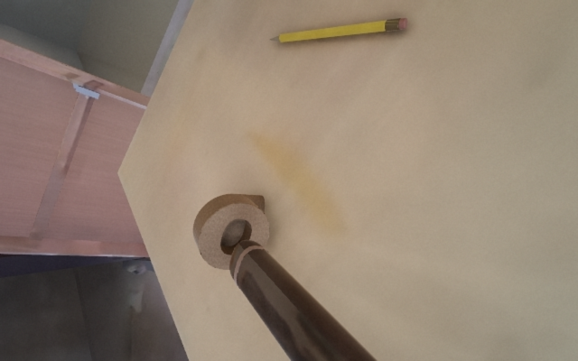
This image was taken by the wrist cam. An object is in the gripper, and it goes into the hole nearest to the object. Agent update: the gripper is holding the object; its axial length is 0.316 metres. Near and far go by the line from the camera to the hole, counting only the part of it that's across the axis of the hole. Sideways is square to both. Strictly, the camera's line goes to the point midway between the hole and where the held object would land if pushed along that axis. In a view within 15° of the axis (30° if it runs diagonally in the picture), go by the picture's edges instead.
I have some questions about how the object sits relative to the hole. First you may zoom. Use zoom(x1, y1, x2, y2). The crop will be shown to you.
zoom(140, 131, 370, 361)
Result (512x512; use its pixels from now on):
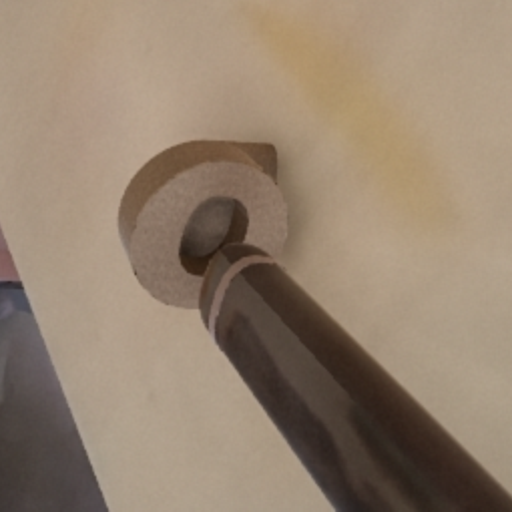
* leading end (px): (229, 281)
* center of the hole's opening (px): (214, 237)
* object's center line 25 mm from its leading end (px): (261, 318)
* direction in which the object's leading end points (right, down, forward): [-0.52, -0.23, 0.82]
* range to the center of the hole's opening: 24.0 cm
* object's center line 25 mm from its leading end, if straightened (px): (257, 322)
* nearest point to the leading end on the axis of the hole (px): (239, 271)
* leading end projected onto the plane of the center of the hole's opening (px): (205, 245)
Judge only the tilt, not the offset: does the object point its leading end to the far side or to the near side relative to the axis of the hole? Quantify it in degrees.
1 degree to the far side
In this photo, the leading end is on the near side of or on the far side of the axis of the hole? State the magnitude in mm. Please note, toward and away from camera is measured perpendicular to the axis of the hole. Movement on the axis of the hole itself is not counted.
0.7 mm to the far side
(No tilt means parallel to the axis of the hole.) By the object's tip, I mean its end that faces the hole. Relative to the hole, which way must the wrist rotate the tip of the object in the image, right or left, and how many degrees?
Right, 4 degrees
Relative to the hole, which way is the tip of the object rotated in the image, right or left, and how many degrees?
Left, 4 degrees
